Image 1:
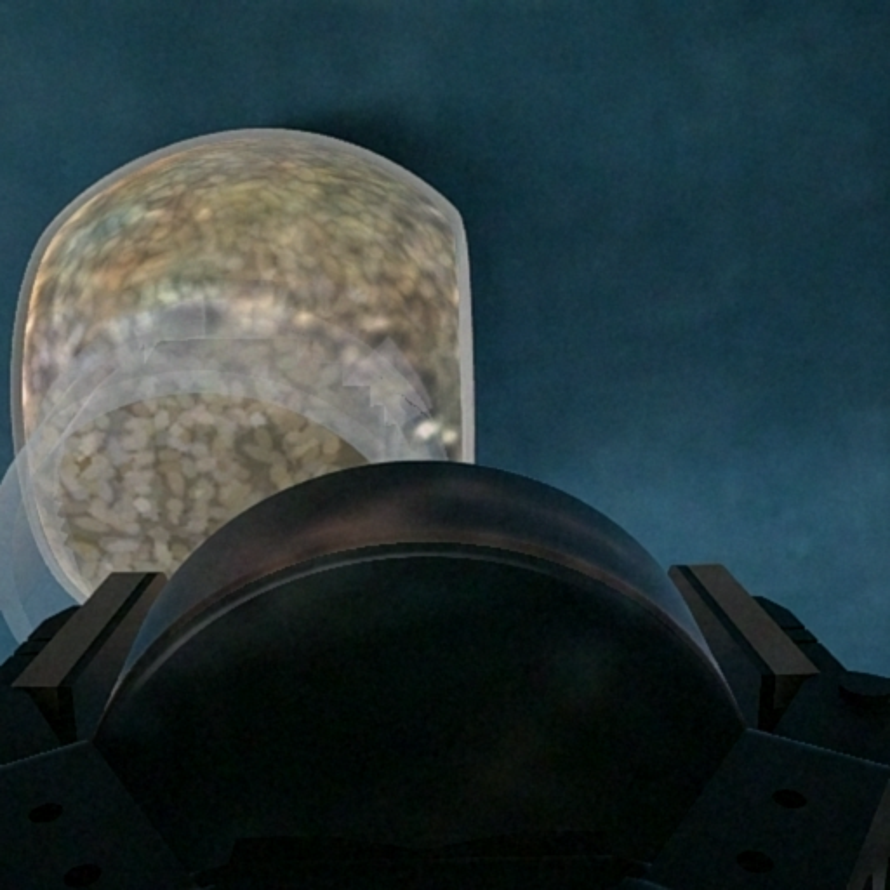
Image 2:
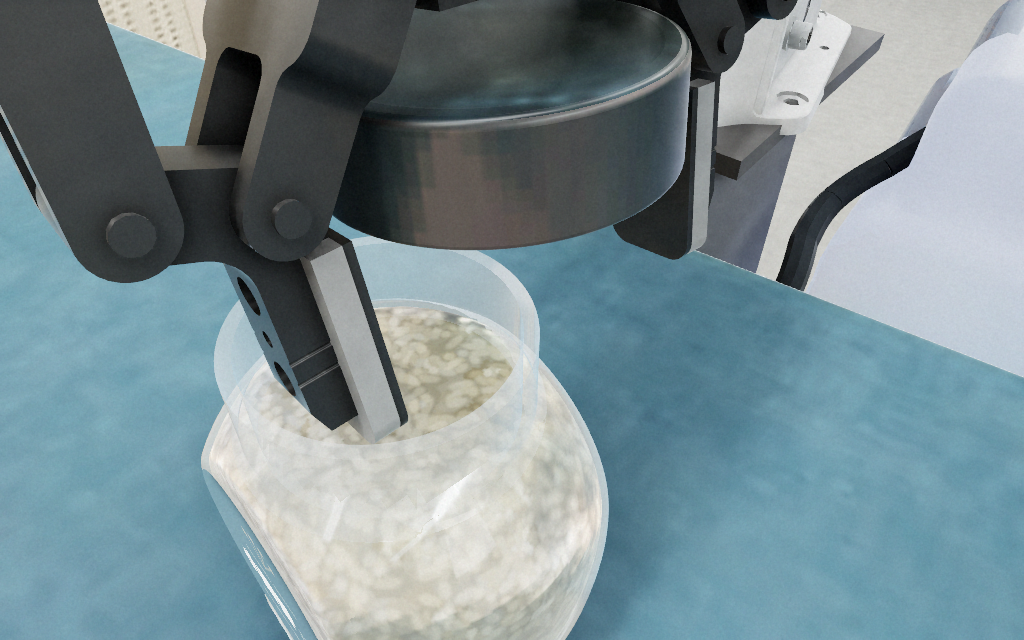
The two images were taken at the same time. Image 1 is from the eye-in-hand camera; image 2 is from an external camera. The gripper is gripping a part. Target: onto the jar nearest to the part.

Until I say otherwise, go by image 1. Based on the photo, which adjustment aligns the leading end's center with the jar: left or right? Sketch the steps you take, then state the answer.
Leading end at [420, 732], jar at [218, 578]
Gap along the axis ≈ 28.2 mm
Pushed straight on, it lands at [419, 590]
Its miss has a component of 200.5 px right
Scale that way ≈ 7.41 px/mm
Offset = 200.5 / 7.41 = 27.1 mm
Answer: left
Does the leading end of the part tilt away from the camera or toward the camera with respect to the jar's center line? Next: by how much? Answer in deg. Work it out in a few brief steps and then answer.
If it were straight, the part would be seen about 41° from end-on
It's seen about 34° from end-on
Its tail end leans 41 - 34 = 7° toward the camera, so its leading end points away from the camera
Answer: away, 7 deg
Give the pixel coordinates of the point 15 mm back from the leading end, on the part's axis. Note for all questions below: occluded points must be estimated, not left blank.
[422, 821]
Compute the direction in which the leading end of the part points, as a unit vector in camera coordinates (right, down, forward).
[-0.04, -0.33, 0.94]
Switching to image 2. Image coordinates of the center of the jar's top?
[380, 329]
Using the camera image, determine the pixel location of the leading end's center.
[497, 155]
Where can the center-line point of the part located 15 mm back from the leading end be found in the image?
[490, 72]
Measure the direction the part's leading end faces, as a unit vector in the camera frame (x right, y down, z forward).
[0.06, 0.80, 0.60]
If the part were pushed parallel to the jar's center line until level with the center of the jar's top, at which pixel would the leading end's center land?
[498, 277]
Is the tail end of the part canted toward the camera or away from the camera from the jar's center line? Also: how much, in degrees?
away, 6 deg
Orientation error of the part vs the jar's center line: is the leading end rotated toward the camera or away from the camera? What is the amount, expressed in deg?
toward, 6 deg
